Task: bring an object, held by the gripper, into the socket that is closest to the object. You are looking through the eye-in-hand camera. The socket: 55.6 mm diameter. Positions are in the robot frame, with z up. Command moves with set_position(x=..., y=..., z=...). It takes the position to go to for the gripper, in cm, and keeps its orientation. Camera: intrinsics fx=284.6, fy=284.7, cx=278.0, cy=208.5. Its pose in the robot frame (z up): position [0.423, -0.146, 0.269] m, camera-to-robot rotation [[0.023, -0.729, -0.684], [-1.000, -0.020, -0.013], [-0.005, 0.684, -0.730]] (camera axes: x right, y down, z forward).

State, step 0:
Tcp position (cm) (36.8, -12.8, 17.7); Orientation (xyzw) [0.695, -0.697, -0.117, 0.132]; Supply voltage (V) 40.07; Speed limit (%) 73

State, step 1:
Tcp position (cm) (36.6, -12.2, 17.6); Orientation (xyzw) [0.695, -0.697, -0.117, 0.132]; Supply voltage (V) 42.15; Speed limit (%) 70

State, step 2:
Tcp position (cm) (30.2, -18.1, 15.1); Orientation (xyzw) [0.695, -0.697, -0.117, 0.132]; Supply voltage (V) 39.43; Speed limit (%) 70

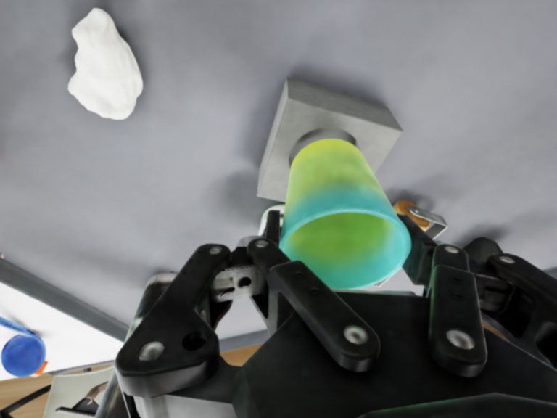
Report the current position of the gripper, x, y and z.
(30.2, -18.1, 15.1)
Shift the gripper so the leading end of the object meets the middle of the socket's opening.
set_position(x=29.4, y=-18.3, z=12.7)
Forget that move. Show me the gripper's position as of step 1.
(36.6, -12.2, 17.6)
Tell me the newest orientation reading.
[0.695, -0.697, -0.117, 0.132]
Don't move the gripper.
set_position(x=30.2, y=-18.1, z=15.1)
